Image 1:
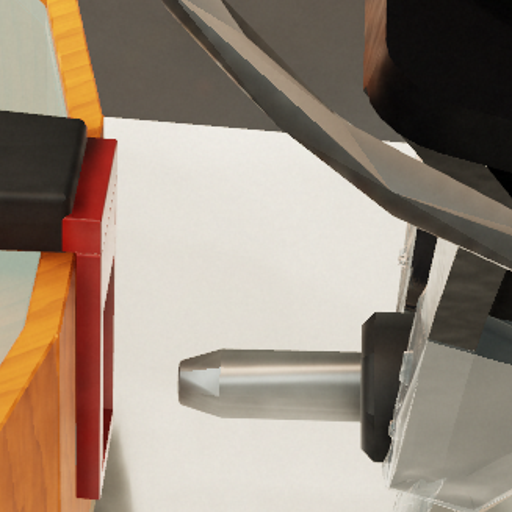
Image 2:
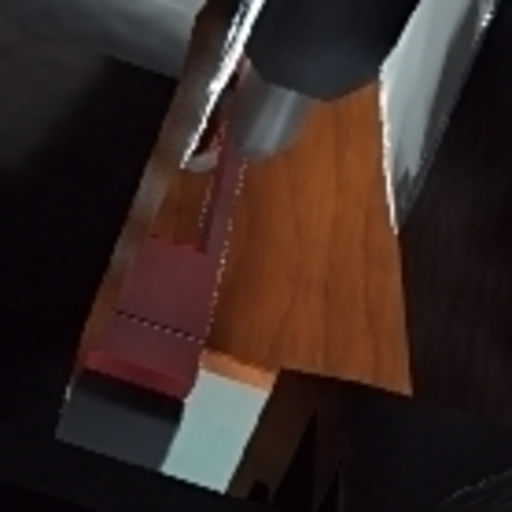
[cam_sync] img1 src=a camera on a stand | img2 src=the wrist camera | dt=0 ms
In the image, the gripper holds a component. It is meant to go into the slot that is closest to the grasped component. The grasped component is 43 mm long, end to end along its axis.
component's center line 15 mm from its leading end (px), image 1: (308, 386)

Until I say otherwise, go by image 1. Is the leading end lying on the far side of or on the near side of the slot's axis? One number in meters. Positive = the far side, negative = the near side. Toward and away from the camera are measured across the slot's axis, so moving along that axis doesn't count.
-0.007

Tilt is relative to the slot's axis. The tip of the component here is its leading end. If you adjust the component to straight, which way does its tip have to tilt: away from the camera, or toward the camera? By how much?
Toward the camera, 3 degrees

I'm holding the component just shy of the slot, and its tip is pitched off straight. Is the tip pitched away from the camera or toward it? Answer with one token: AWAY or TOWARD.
AWAY
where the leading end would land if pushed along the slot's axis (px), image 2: (227, 188)

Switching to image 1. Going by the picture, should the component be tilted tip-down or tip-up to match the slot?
tip-up

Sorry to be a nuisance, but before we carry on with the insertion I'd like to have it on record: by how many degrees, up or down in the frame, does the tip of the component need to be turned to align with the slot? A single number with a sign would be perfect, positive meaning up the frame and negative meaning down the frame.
+3°
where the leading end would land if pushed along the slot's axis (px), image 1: (101, 376)
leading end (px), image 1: (179, 382)

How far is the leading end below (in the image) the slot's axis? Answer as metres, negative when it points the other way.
+0.002
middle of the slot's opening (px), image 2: (181, 145)
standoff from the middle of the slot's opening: 0.009 m
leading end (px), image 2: (250, 142)
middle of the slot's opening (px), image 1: (107, 362)
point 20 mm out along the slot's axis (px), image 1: (274, 376)
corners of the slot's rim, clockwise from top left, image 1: (113, 256), (110, 408), (101, 465), (103, 311)
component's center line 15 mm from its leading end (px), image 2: (288, 66)
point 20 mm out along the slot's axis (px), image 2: (229, 39)
